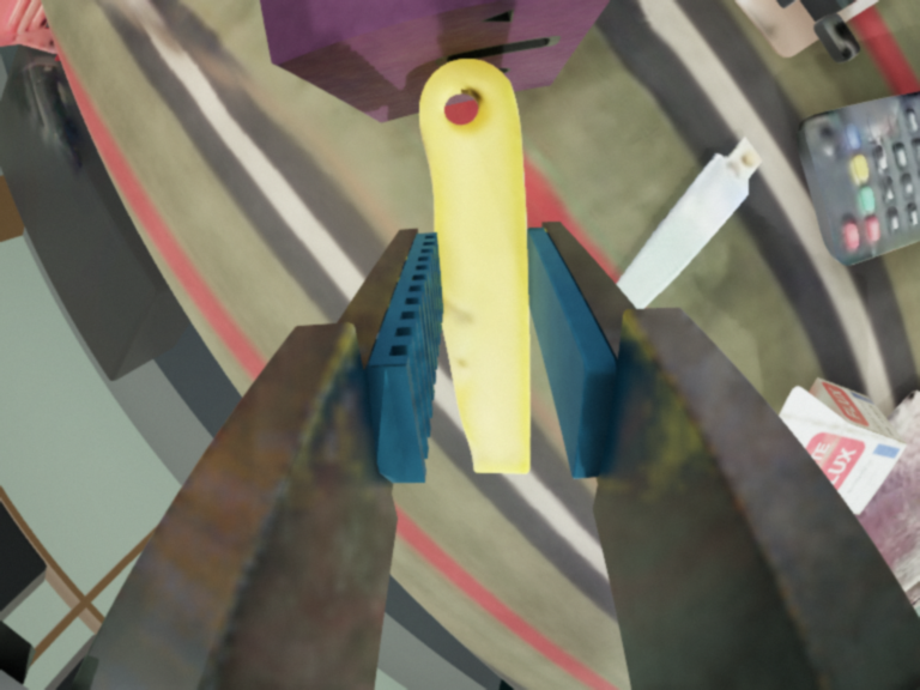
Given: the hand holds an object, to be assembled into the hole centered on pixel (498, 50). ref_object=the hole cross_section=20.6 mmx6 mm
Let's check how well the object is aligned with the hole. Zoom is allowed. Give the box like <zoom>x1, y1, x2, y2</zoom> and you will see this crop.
<zoom>200, 20, 680, 500</zoom>
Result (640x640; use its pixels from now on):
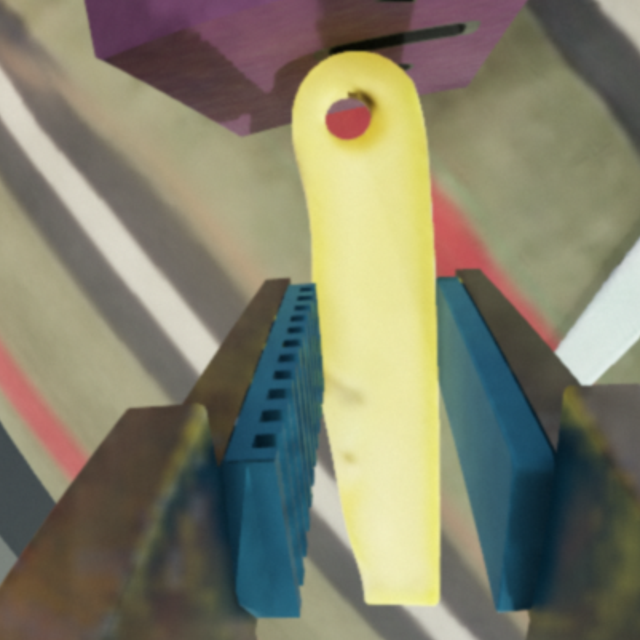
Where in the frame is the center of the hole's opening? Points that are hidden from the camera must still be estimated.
(397,39)
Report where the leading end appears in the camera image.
(351,52)
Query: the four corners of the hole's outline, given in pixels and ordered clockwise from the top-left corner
(327,48), (468,22), (462,34), (330,59)
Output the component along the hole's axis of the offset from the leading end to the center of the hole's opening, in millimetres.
1.4
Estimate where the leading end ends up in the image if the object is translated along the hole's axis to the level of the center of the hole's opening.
(348,43)
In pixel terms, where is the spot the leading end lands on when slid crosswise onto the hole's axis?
(399,48)
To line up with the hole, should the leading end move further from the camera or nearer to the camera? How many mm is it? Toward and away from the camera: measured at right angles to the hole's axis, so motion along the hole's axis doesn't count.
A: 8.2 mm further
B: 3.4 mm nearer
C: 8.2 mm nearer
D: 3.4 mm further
D
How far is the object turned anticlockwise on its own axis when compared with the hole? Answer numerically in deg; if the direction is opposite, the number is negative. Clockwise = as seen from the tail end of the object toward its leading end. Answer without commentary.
0
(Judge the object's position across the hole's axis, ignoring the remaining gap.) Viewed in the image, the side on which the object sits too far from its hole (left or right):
Left
